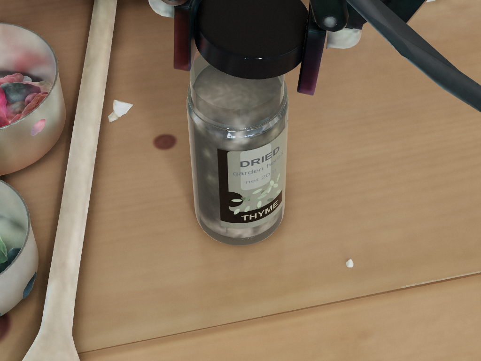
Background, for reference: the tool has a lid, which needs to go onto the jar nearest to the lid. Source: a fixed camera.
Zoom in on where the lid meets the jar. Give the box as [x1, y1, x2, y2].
[120, 0, 310, 190]
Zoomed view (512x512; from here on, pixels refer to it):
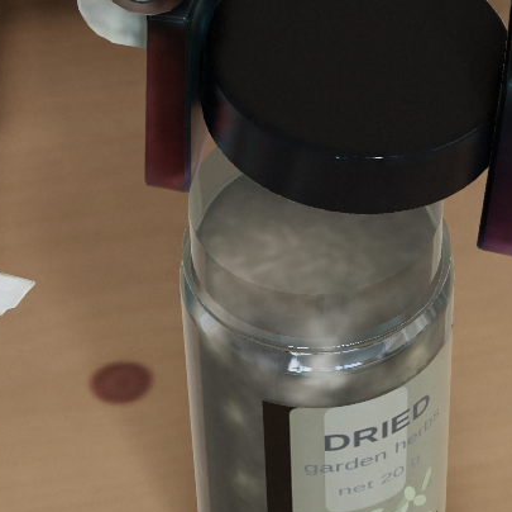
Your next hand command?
Tilt the lid's top 5° left, pivoting on its leading end. Shift the lid 5.6 mm left and 12.9 mm closer to the camera. Then slide it straight on.
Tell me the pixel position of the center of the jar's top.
[315, 200]
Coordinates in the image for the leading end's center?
[354, 104]
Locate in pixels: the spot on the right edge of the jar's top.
[443, 198]
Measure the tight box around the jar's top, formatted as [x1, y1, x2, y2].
[187, 111, 442, 294]
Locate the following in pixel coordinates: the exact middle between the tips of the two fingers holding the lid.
[345, 182]
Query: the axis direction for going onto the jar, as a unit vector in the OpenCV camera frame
[0.01, 0.62, 0.79]
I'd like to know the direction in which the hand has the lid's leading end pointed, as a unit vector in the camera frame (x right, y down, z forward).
[-0.08, 0.62, 0.78]
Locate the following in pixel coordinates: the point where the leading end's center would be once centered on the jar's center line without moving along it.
[314, 170]
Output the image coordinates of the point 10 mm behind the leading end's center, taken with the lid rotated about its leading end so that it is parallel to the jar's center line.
[354, 51]
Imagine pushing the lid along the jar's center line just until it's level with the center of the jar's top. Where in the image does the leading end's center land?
[354, 134]
